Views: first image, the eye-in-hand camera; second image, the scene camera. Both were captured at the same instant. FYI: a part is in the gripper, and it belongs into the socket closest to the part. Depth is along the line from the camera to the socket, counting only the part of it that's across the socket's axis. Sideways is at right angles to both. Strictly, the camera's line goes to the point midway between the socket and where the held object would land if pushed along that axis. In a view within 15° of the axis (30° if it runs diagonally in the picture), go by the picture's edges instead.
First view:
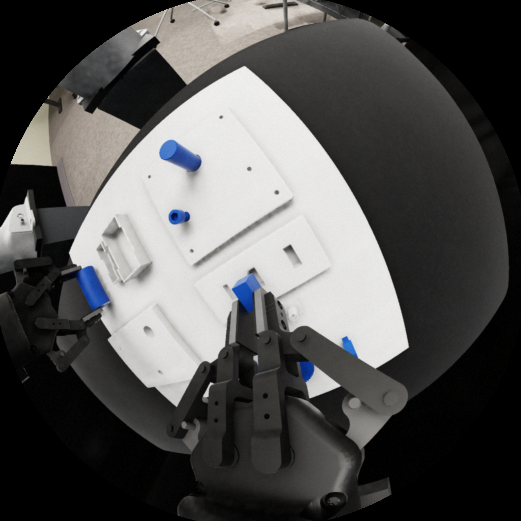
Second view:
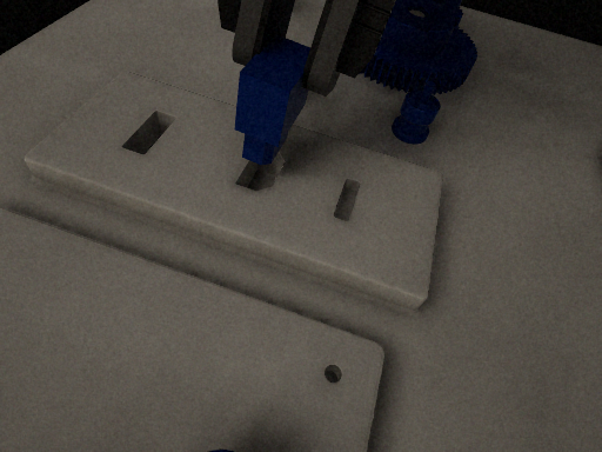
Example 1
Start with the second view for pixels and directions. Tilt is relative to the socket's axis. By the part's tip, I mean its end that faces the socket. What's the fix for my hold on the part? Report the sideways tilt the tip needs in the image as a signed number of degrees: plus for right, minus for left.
4°

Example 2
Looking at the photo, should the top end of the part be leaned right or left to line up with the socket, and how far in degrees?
Left, 4°

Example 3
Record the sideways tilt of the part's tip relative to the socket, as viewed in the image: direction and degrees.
Left, 4°
